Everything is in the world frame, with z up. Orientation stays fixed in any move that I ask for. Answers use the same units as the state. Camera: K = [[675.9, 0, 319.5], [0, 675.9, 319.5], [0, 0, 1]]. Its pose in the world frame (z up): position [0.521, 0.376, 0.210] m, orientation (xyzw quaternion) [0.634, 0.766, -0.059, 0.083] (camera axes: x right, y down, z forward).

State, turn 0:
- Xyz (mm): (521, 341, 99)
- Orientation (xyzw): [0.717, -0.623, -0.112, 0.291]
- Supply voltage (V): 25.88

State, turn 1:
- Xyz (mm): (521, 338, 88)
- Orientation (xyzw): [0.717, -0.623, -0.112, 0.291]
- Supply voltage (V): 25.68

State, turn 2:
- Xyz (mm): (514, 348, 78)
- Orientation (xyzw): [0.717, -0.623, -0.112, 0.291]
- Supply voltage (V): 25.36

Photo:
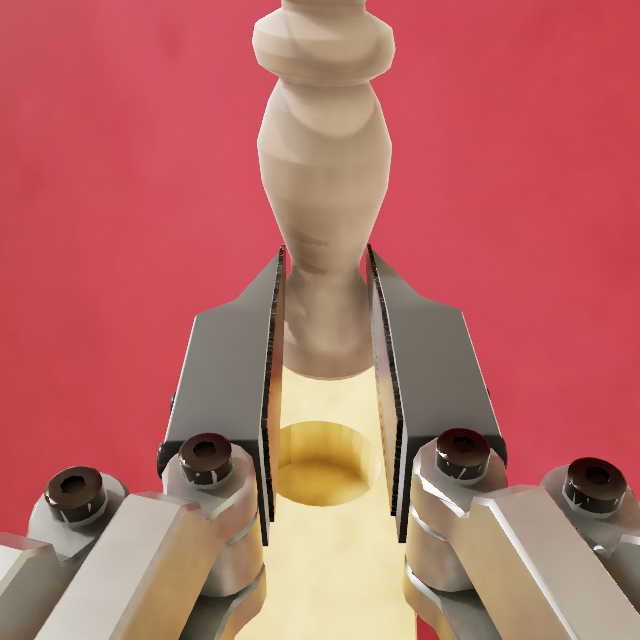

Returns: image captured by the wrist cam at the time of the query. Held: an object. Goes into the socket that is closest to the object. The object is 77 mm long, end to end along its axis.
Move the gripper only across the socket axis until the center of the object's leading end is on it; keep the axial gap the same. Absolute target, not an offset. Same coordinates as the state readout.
(519, 350, 85)

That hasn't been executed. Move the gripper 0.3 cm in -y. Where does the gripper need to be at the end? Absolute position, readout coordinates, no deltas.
(514, 345, 78)

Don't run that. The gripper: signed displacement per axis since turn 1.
(-7, 10, -10)
